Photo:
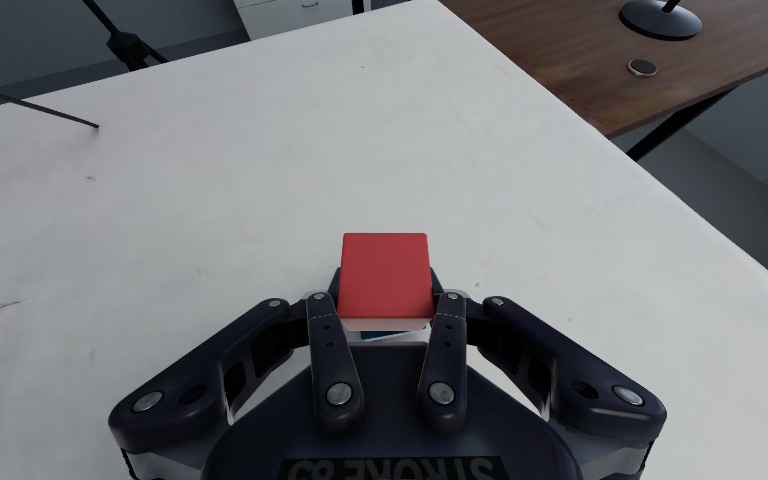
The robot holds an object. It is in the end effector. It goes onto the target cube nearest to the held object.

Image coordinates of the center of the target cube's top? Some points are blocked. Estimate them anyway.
x=388, y=300
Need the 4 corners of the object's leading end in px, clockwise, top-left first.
x=352, y=264, x=416, y=264, x=421, y=331, x=348, y=331
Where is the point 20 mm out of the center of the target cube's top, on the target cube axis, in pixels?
x=388, y=294
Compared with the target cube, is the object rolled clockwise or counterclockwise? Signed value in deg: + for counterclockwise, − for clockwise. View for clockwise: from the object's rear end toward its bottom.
-9
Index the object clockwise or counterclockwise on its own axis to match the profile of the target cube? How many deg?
9 degrees counterclockwise
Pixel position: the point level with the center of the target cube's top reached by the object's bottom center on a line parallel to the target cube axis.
x=384, y=298
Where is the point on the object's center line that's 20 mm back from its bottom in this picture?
x=384, y=287
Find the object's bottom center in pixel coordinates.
x=384, y=295
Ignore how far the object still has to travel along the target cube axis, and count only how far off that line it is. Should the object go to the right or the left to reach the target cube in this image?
The right
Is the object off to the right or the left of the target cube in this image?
The left
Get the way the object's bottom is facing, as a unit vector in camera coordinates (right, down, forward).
[-0.01, 0.48, 0.88]
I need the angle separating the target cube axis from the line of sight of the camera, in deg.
10
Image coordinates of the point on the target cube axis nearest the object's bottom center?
x=388, y=296
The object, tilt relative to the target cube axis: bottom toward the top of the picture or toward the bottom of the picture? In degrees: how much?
4 degrees down
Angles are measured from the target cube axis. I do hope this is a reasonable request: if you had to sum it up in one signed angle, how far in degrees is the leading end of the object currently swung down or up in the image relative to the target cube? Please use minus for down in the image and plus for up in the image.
-4°
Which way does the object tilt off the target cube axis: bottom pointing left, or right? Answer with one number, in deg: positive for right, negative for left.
-1
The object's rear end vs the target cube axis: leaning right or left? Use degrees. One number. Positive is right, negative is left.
1
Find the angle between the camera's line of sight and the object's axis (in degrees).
15
